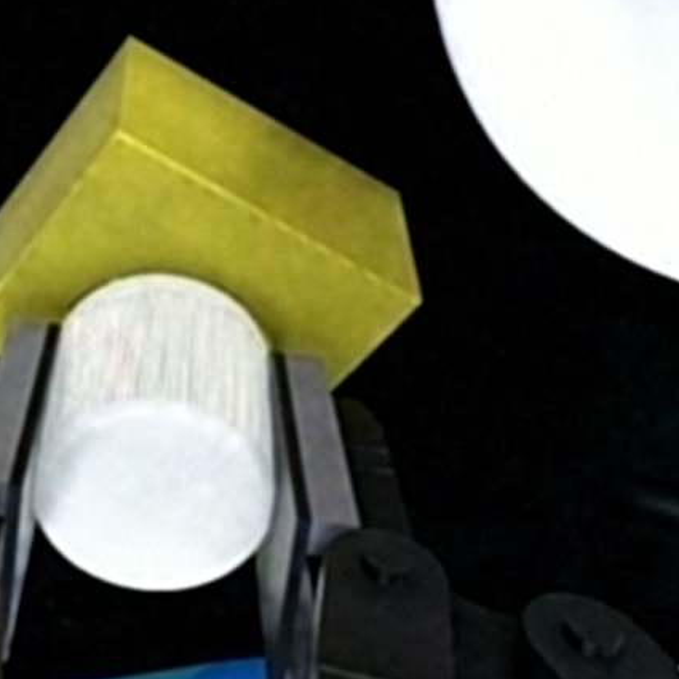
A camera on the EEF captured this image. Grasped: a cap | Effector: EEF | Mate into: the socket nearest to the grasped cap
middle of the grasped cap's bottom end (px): (160, 363)
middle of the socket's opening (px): (161, 361)
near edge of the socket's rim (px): (165, 273)
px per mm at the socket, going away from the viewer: 5.4
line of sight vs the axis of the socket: 44 degrees
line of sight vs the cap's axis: 39 degrees
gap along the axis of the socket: 2.5 mm
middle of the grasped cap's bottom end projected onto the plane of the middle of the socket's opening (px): (161, 350)
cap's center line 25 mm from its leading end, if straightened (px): (152, 516)

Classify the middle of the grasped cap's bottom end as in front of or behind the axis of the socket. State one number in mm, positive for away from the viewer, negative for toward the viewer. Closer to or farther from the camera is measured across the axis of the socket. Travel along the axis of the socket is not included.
-2.1

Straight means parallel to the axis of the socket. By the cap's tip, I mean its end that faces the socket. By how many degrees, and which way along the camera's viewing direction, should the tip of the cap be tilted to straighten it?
6° toward the camera

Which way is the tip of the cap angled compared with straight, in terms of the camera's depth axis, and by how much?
Away from the camera, 6°
